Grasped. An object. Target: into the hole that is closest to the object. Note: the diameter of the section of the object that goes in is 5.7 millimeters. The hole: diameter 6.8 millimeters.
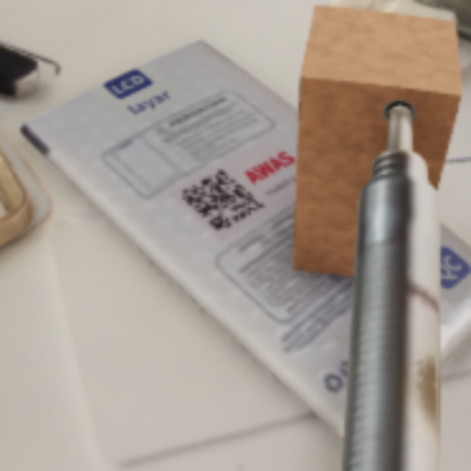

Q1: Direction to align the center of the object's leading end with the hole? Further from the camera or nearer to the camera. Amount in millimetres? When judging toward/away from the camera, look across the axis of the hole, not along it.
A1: further, 3.3 mm
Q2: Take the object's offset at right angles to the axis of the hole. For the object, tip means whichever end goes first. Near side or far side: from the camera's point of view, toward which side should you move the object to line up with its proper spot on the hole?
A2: Far side
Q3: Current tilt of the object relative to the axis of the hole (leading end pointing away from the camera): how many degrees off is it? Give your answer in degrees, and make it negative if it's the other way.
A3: -6
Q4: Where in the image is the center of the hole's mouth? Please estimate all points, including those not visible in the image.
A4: [399, 112]
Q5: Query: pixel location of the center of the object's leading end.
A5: [400, 113]
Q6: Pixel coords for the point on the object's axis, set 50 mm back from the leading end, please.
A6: [396, 296]
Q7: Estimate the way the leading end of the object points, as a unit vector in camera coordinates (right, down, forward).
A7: [0.06, -0.91, 0.40]
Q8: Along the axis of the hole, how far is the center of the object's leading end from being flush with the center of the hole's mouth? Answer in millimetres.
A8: 4.6 mm
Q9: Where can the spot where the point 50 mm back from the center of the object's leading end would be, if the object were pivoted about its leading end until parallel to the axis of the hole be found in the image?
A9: [395, 280]
